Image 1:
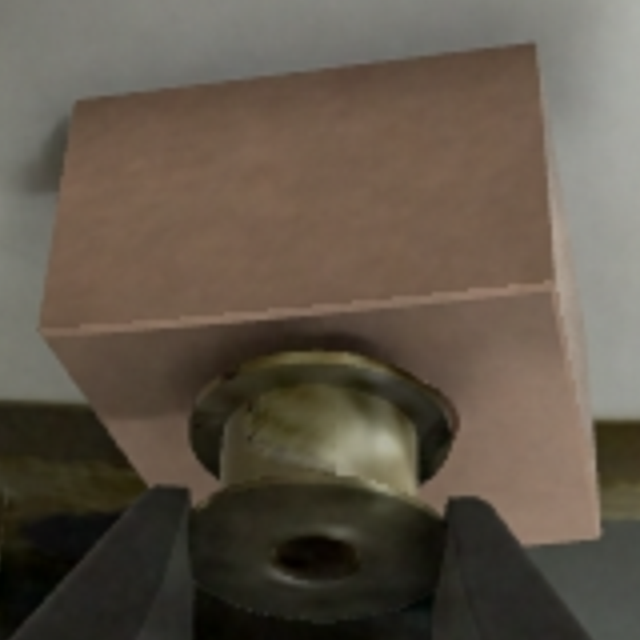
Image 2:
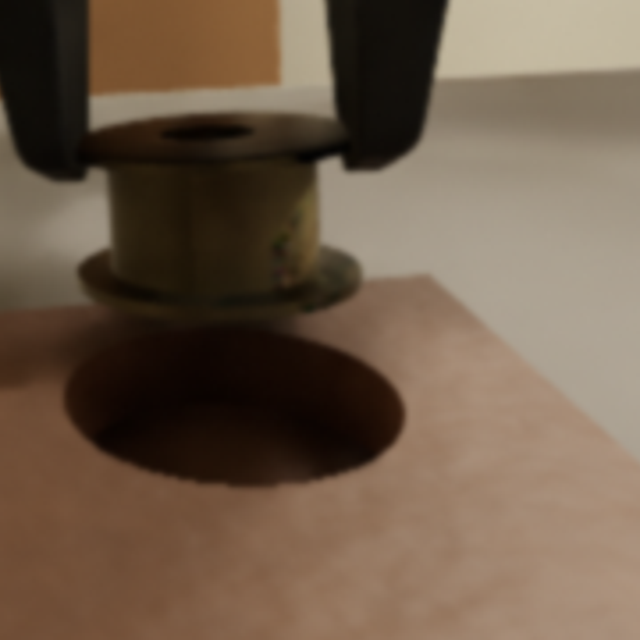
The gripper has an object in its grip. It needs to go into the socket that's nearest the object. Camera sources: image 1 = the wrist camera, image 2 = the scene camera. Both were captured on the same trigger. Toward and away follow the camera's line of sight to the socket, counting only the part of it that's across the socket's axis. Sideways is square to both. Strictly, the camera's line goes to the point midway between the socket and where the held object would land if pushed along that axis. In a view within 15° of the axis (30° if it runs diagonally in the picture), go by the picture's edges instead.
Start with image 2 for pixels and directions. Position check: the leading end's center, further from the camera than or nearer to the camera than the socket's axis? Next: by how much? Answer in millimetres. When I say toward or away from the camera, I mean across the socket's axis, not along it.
9.2 mm further

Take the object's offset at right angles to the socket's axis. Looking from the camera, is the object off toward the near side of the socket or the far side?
Far side

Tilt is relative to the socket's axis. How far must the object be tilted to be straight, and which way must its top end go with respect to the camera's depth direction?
7 degrees, top end toward the camera

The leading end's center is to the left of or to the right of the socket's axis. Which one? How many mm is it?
0.4 mm left

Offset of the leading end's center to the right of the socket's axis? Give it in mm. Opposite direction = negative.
-0.4

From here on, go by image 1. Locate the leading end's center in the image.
(320, 431)

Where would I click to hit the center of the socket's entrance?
(326, 426)

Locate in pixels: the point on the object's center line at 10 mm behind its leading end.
(316, 540)

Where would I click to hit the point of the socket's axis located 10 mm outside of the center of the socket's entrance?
(323, 533)

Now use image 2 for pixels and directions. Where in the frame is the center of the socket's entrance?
(224, 397)

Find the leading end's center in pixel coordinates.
(213, 279)

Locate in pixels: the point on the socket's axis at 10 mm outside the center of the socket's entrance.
(219, 271)

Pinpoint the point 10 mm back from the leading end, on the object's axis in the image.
(207, 154)

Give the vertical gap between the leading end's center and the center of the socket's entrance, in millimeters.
5.3

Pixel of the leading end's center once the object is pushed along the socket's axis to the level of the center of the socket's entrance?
(215, 339)

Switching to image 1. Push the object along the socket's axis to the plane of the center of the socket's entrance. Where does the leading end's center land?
(322, 372)
